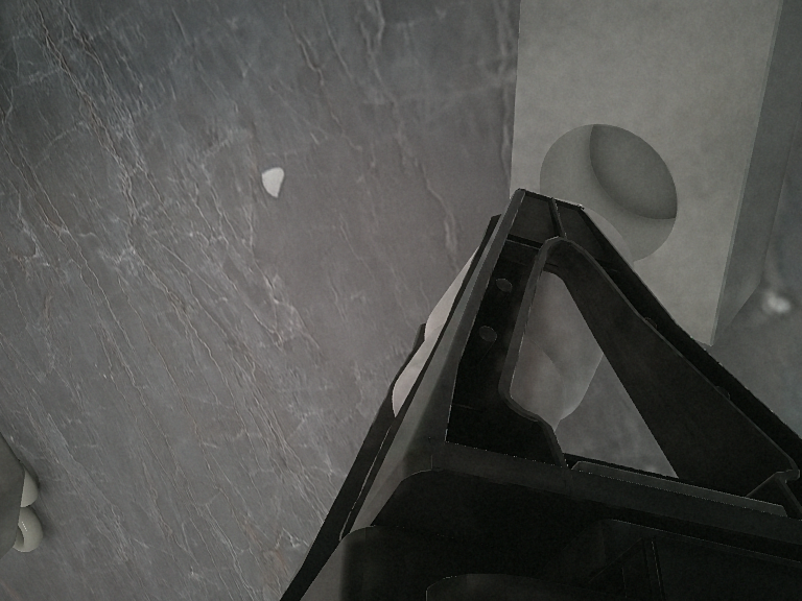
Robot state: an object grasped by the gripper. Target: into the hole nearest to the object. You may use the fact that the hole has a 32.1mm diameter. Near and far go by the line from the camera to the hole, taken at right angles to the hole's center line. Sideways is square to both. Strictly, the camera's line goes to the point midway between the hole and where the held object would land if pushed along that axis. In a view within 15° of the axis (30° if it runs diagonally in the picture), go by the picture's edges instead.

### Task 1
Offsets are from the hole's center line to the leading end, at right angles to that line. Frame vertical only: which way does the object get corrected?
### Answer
Toward the top

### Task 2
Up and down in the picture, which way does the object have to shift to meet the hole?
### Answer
Up

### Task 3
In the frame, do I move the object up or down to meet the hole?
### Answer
up

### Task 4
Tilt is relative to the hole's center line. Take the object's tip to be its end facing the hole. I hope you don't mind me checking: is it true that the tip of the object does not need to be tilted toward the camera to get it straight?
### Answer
No

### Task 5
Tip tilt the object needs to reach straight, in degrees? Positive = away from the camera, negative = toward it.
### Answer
-2°

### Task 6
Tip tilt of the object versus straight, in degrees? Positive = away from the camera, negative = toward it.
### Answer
+2°

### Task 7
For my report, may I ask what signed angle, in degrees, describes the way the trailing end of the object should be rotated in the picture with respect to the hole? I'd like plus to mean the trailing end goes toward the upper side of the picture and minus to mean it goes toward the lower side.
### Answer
+11°
